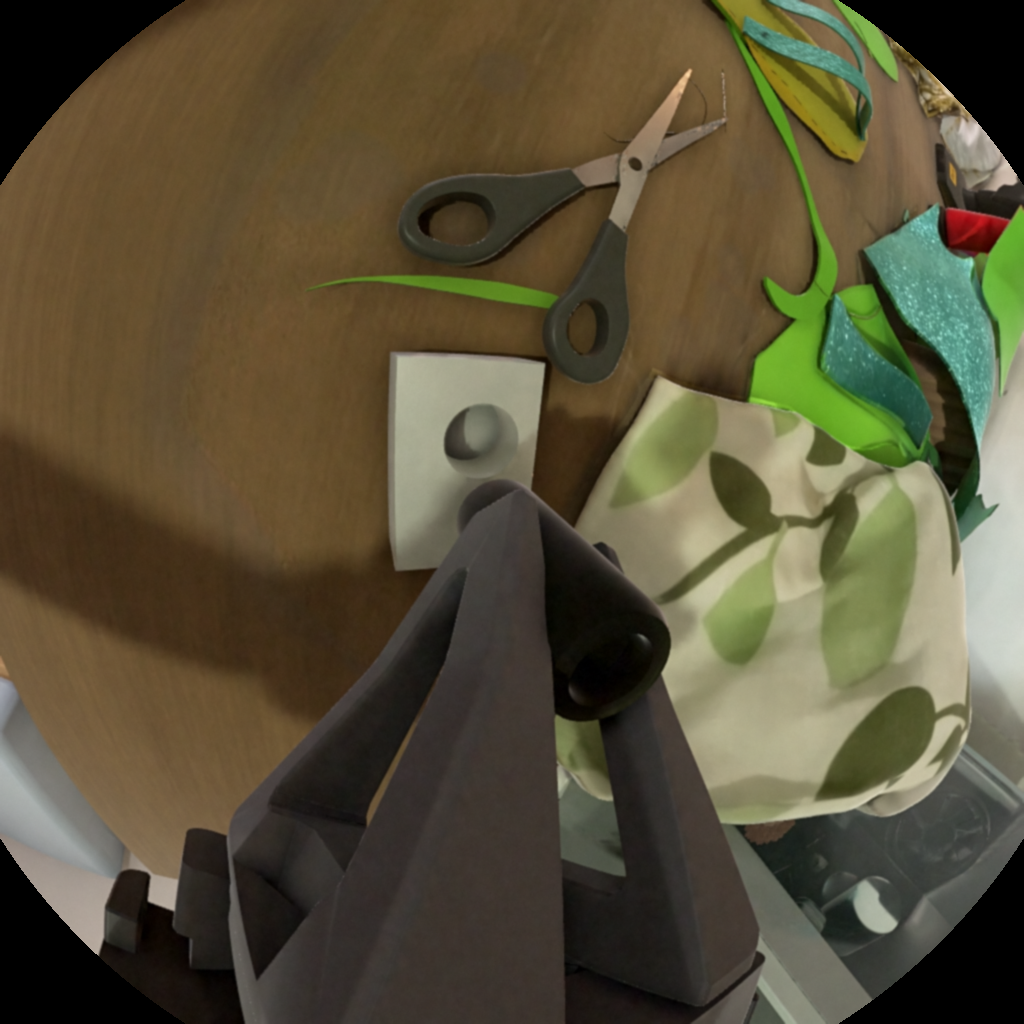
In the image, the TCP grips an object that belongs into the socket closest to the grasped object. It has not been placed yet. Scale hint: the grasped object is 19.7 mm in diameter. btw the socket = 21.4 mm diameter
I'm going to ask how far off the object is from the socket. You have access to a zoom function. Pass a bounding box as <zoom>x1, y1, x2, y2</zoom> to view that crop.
<zoom>320, 280, 760, 720</zoom>
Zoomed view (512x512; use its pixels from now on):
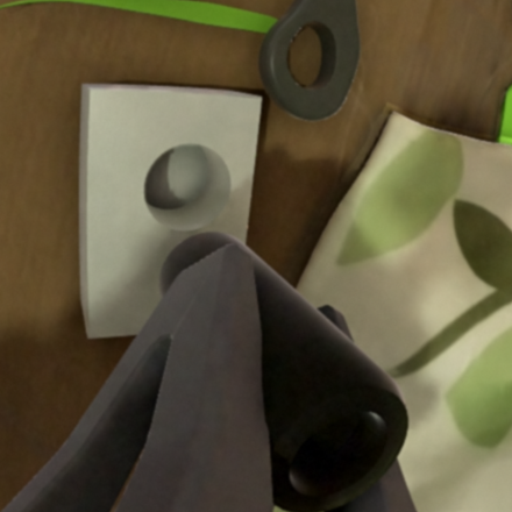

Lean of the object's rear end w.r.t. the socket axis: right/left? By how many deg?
left, 2°

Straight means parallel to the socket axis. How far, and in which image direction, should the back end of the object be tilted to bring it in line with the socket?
2° to the right

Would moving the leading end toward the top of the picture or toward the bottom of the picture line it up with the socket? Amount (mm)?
up, 12 mm

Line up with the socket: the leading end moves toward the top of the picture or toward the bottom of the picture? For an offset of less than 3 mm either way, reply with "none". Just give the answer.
up

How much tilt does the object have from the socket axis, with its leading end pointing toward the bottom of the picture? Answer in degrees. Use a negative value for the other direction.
4

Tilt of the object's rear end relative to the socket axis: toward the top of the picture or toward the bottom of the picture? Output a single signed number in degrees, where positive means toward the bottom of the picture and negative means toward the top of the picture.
-4

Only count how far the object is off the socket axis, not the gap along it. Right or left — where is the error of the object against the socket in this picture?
Left

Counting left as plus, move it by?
-3 mm

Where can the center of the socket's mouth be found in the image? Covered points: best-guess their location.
[188, 188]

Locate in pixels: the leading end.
[205, 276]

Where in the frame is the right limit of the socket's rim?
[231, 184]

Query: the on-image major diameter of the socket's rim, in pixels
90 px

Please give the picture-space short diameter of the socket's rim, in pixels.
83 px

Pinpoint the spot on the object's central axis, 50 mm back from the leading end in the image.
[322, 433]

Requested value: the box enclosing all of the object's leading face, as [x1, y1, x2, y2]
[158, 230, 251, 319]

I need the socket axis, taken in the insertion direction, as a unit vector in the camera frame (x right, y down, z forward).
[-0.33, -0.40, 0.86]

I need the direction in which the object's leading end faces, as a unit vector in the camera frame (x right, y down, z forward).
[-0.30, -0.34, 0.89]

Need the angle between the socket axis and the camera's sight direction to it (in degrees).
21°

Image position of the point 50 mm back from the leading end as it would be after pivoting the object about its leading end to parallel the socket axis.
[333, 448]

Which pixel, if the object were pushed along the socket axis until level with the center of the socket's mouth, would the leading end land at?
[176, 235]
